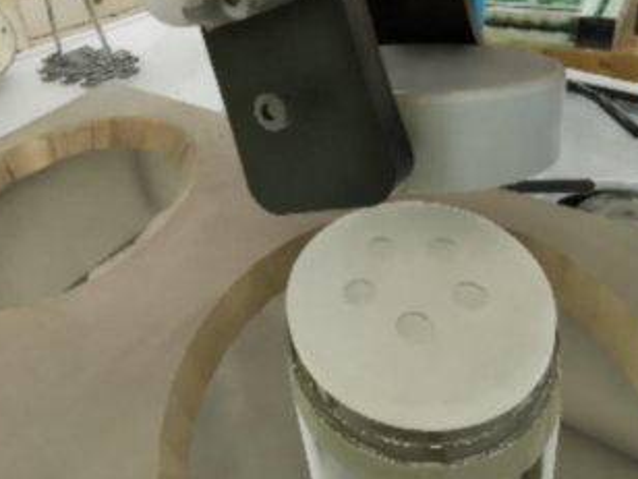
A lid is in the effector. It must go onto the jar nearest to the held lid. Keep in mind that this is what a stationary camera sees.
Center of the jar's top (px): (412, 280)
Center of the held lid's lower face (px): (414, 138)
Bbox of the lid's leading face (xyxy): [282, 105, 562, 194]
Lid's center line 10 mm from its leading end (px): (414, 81)
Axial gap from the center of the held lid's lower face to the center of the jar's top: 15 mm
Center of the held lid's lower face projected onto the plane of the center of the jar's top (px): (417, 207)

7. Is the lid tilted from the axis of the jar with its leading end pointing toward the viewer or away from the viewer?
Toward

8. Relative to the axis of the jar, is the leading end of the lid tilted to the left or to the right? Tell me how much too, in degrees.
3 degrees left

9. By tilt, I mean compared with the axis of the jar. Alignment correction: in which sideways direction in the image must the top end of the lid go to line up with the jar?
Left

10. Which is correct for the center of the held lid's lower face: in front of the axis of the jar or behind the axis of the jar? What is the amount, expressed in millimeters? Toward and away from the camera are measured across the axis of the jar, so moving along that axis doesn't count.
17 mm behind

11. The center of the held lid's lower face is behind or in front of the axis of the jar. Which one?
Behind

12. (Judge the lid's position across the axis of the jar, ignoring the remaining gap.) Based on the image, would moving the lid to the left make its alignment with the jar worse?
No

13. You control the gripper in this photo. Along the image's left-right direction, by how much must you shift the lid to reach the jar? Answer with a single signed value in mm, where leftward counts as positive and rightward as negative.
+2 mm
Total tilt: 14 degrees
